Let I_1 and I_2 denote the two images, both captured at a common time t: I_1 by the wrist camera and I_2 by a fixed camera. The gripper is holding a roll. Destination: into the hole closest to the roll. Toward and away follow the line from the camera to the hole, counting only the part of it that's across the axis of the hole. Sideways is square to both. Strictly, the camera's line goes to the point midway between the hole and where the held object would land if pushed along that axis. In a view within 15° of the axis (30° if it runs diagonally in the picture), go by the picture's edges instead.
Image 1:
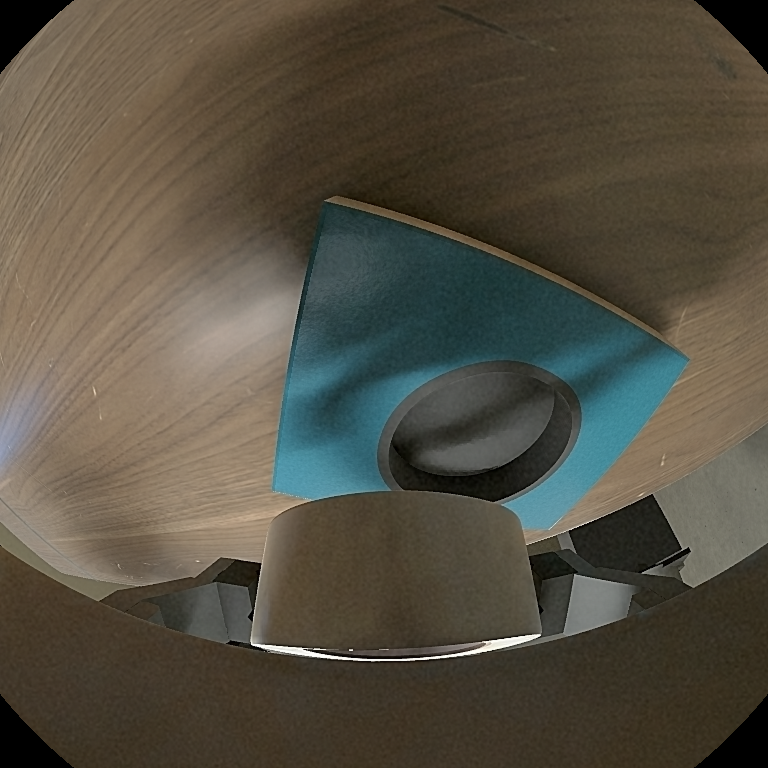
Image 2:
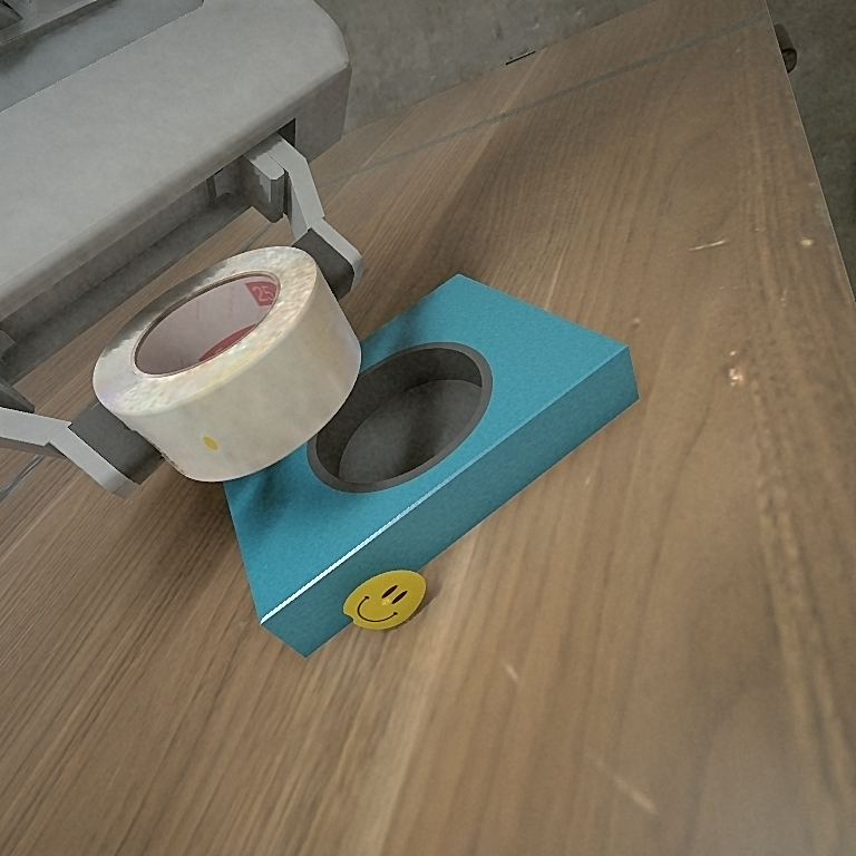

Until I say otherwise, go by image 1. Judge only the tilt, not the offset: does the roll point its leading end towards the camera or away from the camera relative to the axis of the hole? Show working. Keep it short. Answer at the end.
Leading end at (394, 550)
20 mm back along its center line: (396, 622)
If it were straight, that would be at (396, 620)
The difference has a component of 3.2 px away from the camera
At about 1.28 px/mm, that's 3.2 / 1.28 = 2.5 mm
Its tail end leans asin(2.5 / 20) = 7° that way, so its leading end points towards the camera
So: towards
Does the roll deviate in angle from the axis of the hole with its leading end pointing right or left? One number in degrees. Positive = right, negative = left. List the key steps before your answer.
Leading end at (394, 550)
20 mm back along its center line: (396, 622)
If it were straight, that would be at (396, 620)
The difference has a component of 2.0 px left
At about 4.13 px/mm, that's 2.0 / 4.13 = 0.5 mm
Its tail end leans asin(0.5 / 20) = 1° that way, so its leading end points right
So: 1
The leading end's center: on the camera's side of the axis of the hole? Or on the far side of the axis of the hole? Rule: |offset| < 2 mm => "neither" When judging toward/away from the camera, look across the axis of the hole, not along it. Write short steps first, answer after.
Image 1: leading end at (394, 550), hole at (484, 452)
Image 2: leading end at (264, 391), hole at (397, 408)
Let g be the gap along the axis, d the offset away from image 1's camera, and s the offset to the right in image 1
s ≈ -31.8 mm
In image 1 it looks 18.9 mm out along the axis: 0.75 g + 0.65 d + 0.11 s = 18.9
In image 2 it looks 25.9 mm out along the axis: 0.82 g - 0.45 d + 0.34 s = 25.9
Solving: g = 39.0 mm, d = -10.5 mm
So: camera's side
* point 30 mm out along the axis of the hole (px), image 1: (504, 522)
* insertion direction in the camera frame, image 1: [-0.01, -0.57, 0.82]
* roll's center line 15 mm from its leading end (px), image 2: (236, 355)
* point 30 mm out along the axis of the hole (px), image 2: (357, 346)
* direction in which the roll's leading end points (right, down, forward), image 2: [0.31, 0.64, 0.70]
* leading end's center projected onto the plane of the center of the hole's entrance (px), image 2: (329, 470)
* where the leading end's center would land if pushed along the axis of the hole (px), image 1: (391, 449)
